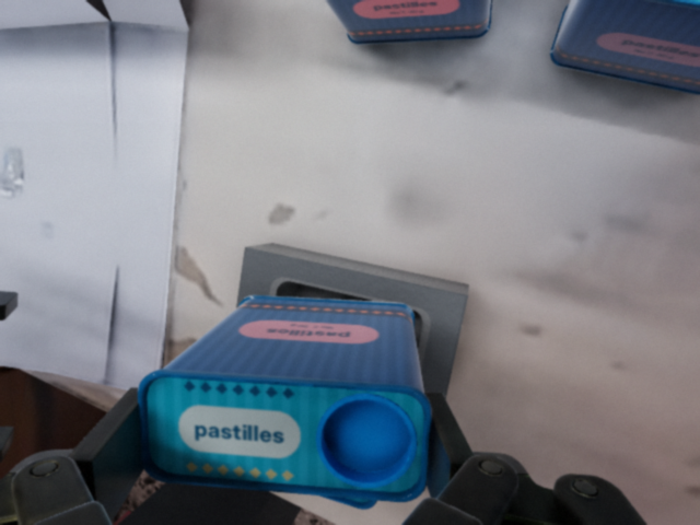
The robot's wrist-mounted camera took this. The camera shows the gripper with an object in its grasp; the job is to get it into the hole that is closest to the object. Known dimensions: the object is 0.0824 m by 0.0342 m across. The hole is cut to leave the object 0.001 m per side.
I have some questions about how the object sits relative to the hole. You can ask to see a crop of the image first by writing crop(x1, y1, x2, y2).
crop(150, 95, 580, 525)
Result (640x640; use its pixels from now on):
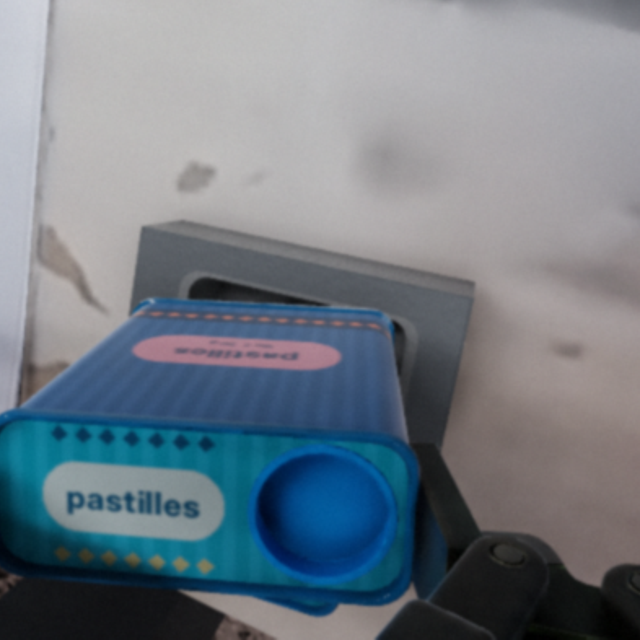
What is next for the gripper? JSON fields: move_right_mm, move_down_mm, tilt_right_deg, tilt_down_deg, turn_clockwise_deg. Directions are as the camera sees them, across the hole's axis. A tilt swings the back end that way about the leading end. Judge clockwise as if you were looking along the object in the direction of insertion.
{"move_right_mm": -1.9, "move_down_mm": 6.0, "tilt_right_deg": -10, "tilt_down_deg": -3, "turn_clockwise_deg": 8}
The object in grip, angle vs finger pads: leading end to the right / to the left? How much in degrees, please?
Right, 7 deg
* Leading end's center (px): (261, 355)
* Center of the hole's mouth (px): (288, 344)
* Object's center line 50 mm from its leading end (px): (234, 418)
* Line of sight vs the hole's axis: 20 deg
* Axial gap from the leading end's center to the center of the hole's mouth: 39.8 mm
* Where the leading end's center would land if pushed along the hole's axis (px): (293, 328)
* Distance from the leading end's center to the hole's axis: 6.3 mm
